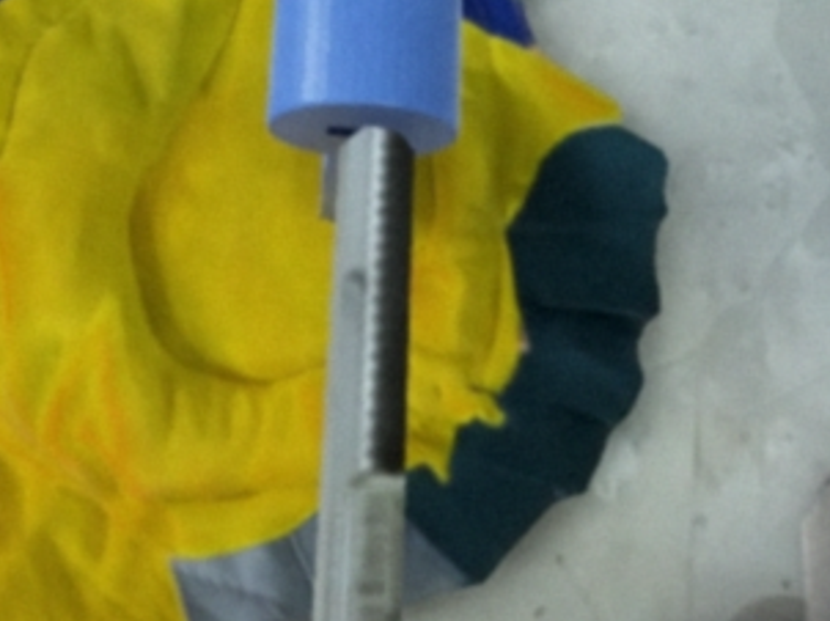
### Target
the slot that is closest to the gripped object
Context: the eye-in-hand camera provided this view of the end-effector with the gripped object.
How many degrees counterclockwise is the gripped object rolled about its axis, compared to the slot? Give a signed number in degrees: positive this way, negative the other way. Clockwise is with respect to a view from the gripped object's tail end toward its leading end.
-15
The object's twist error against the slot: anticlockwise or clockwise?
The twist error is clockwise.
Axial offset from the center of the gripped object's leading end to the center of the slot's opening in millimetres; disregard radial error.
2.2 mm
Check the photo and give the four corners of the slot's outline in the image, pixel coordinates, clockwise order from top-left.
[327, 126], [400, 131], [396, 139], [325, 135]
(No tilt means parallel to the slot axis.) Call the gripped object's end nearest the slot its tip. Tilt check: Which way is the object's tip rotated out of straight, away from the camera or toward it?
The tip is rotated 5° away from the camera.
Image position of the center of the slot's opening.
[362, 133]
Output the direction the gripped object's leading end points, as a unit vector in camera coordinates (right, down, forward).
[0.04, -0.92, 0.40]
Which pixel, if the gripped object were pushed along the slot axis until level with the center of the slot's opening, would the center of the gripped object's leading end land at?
[378, 118]
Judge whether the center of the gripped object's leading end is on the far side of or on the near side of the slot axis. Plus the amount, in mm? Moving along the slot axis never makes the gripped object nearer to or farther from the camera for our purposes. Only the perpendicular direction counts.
7.9 mm to the near side
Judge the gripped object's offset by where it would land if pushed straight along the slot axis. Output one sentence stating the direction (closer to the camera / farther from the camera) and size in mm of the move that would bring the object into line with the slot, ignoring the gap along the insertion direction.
Move it 7.9 mm farther from the camera.
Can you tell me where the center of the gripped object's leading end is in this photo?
[377, 133]
